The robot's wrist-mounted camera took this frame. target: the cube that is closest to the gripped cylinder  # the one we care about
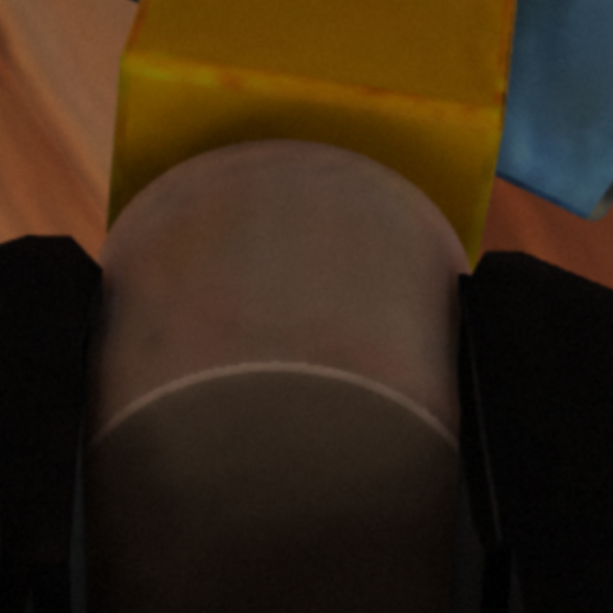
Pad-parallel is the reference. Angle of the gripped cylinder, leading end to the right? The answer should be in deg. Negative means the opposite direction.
0
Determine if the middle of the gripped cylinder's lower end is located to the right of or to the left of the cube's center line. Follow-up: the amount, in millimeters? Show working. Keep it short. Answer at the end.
Leading end at (282, 302), cube at (290, 239)
Gap along the axis ≈ 8.1 mm
Pushed straight on, it lands at (295, 241)
Its miss has a component of 4.3 px to the right
Scale that way ≈ 12.76 px/mm
Offset = 4.3 / 12.76 = 0.3 mm
Final answer: right, 0.3 mm
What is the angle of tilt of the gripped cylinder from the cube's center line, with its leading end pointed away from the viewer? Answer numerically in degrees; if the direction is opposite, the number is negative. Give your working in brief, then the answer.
Leading end at (282, 302)
30 mm back along its center line: (280, 548)
If it were straight, that would be at (228, 569)
The difference has a component of 28.5 px toward the viewer
At about 11.11 px/mm, that's 28.5 / 11.11 = 2.6 mm
Its rear end leans asin(2.6 / 30) = 5° that way, so its leading end points away from the viewer
Final answer: 5
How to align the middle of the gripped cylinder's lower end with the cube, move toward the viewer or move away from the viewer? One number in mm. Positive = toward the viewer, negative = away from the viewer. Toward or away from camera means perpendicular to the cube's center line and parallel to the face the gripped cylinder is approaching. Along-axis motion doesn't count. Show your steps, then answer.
Leading end at (282, 302), cube at (290, 239)
Gap along the axis ≈ 8.1 mm
Pushed straight on, it lands at (295, 241)
Its miss has a component of 0.6 px away from the viewer
Scale that way ≈ 10.36 px/mm
Offset = 0.6 / 10.36 = 0.1 mm
Final answer: 0.1
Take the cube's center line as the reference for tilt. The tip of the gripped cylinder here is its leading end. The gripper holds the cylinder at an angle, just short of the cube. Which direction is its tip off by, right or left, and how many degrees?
Left, 6 degrees
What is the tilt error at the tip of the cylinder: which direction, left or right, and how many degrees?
Left, 6°
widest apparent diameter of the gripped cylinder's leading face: 384 px
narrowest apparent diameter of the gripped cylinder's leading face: 322 px
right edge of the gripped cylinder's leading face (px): (470, 330)
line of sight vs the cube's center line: 36°
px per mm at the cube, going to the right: 12.8
